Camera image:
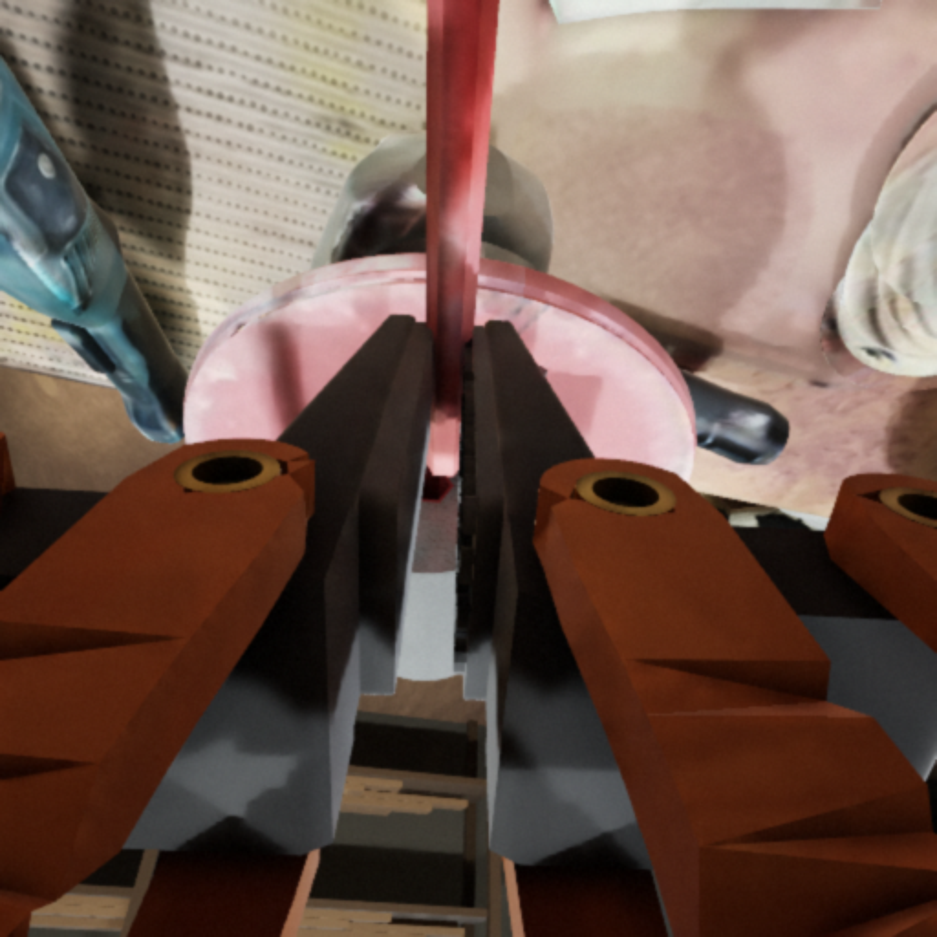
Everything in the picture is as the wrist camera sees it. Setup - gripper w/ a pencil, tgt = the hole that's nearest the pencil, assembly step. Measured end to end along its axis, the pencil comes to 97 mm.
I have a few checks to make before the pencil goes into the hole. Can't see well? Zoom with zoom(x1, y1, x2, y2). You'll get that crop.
zoom(330, 360, 550, 580)
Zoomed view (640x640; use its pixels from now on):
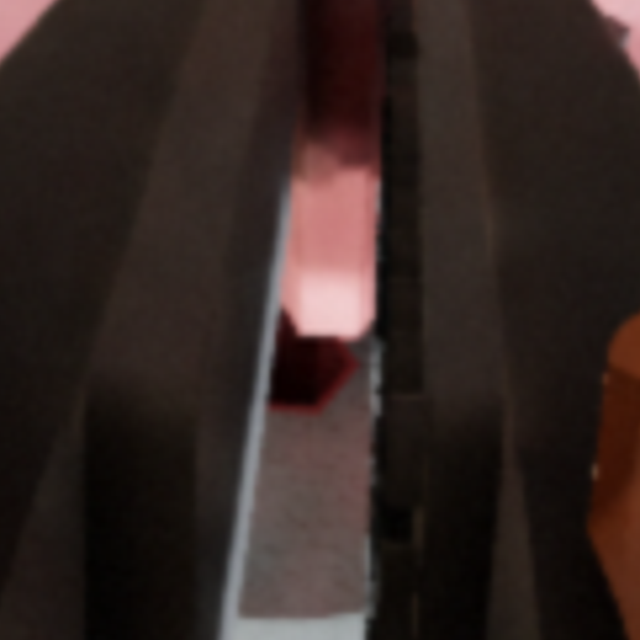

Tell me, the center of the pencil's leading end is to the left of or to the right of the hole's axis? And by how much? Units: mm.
3.0 mm right

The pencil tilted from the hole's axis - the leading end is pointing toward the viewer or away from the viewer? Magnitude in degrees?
0°

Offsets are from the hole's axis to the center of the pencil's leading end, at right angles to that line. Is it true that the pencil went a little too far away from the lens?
Yes

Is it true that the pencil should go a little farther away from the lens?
No
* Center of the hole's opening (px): [286, 360]
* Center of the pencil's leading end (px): [331, 297]
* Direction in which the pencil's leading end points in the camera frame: [-0.05, 0.61, 0.79]
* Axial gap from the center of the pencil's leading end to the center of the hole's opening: 2.3 mm
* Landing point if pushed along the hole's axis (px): [330, 318]
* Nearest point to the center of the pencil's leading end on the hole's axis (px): [286, 339]
